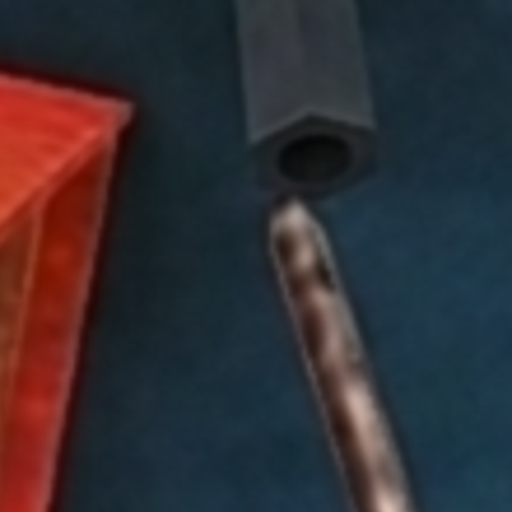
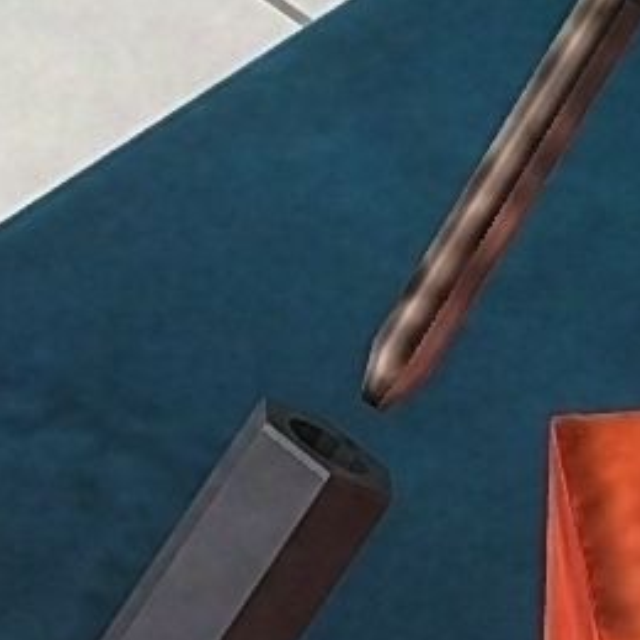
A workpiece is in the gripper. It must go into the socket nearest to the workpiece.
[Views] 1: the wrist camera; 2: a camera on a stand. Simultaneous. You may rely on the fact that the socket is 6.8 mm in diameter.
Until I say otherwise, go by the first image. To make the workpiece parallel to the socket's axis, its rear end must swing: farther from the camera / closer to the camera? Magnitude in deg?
Closer, 5 degrees
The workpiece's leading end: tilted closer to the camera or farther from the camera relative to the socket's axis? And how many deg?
Closer, 5 degrees
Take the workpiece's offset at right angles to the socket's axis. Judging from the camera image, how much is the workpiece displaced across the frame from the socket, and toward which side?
3.0 mm toward the left
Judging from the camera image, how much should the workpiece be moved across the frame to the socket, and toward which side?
3.0 mm toward the right
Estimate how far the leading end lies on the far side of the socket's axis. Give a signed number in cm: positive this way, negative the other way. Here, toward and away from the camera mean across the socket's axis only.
-0.13
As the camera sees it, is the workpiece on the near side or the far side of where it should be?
the near side
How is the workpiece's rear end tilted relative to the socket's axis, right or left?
Right
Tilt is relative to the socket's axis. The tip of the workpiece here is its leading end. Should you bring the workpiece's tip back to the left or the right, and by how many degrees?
The right, 10°
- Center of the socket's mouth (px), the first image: x=315, y=159
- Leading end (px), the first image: x=284, y=200
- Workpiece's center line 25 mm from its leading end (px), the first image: x=370, y=464
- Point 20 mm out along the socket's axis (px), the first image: x=339, y=355
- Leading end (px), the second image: x=372, y=405
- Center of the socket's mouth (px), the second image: x=328, y=446
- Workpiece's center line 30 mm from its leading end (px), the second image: x=590, y=42
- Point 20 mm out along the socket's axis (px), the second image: x=480, y=219
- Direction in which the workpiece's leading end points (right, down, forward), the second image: [-0.51, 0.85, 0.10]
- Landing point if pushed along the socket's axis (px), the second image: x=333, y=463
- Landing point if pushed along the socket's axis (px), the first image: x=279, y=154
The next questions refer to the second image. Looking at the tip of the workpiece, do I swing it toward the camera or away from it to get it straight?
Away
